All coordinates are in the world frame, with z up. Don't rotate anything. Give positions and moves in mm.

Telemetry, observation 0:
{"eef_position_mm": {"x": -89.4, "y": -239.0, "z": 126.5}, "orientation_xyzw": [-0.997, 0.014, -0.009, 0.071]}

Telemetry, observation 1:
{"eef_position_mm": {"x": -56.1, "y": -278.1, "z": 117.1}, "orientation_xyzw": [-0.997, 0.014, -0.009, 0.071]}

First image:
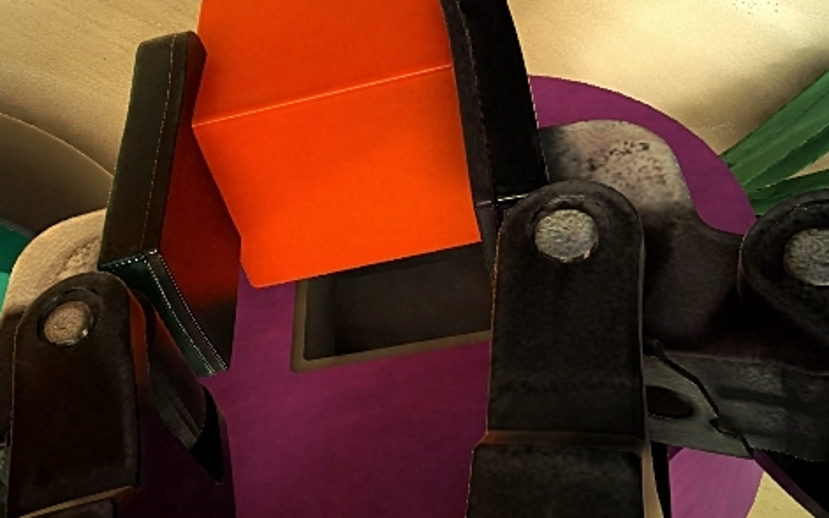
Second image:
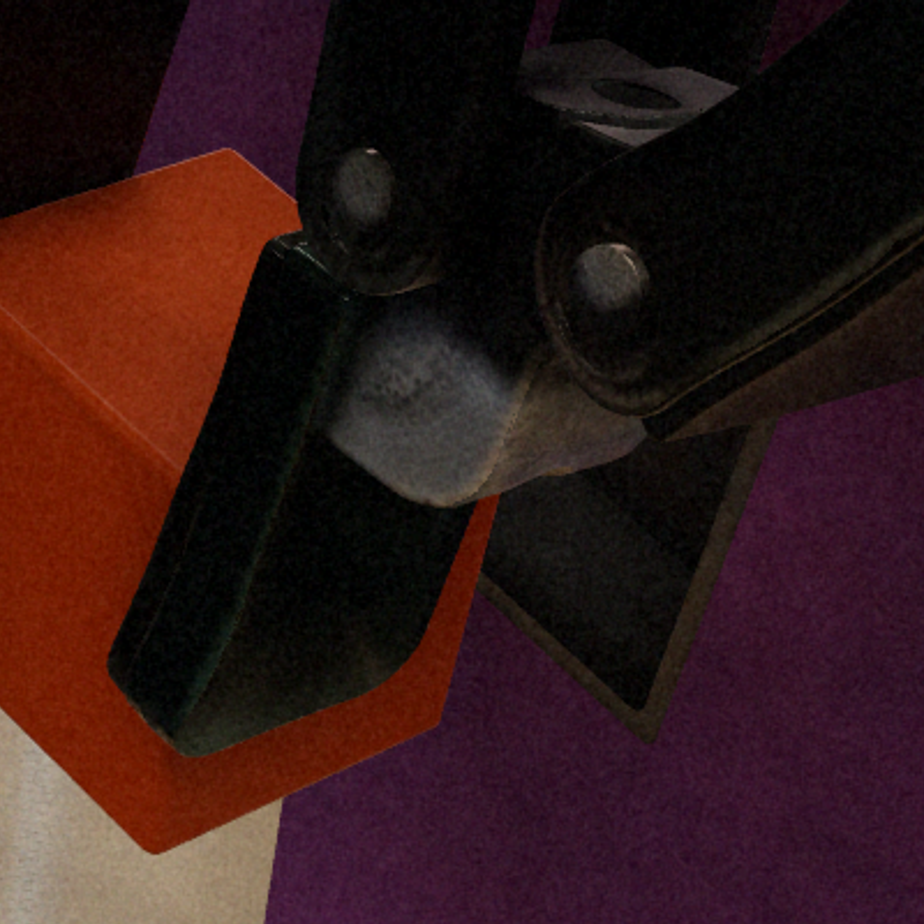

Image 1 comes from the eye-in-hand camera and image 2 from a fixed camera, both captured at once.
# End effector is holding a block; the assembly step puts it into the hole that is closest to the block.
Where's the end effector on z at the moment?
117.1

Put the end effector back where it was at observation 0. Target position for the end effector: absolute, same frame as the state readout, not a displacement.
{"x": -89.4, "y": -239.0, "z": 126.5}
